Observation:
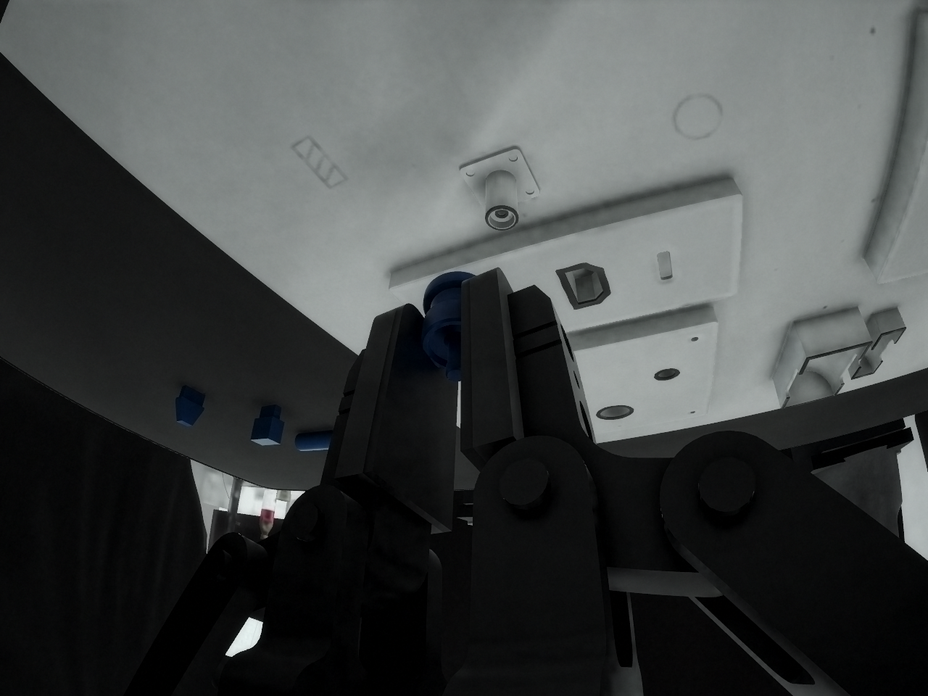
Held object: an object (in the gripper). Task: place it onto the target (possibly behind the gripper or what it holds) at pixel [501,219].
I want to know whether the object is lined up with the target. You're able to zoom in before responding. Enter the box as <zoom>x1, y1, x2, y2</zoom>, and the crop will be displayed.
<zoom>330, 180, 610, 460</zoom>
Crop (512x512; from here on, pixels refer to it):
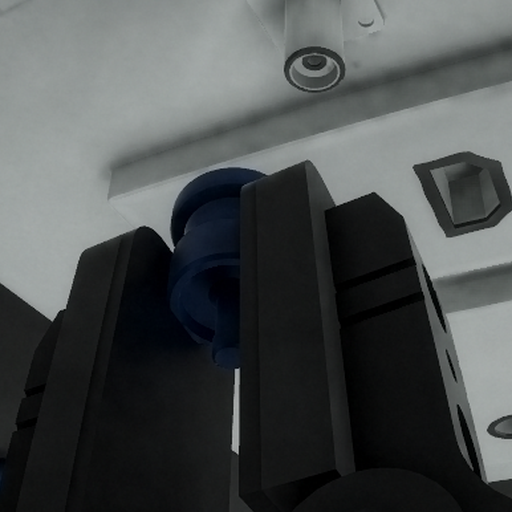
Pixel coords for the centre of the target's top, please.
(314,72)
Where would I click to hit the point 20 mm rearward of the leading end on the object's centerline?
(229,341)
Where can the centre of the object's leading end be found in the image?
(235,217)
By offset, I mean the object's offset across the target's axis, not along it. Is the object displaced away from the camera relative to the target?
No
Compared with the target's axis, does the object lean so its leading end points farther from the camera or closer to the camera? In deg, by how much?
Farther, 17°
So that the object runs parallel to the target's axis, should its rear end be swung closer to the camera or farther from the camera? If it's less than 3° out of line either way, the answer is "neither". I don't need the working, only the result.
Farther
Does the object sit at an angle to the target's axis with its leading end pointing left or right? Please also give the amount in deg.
Left, 1°
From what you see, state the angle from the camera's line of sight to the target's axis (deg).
42°
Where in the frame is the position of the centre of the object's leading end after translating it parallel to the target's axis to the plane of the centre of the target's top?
(244,66)
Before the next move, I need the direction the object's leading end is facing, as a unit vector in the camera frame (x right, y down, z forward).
[0.02, -0.68, 0.74]
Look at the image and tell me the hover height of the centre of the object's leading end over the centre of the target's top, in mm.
26 mm
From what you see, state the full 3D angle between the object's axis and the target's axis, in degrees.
17°
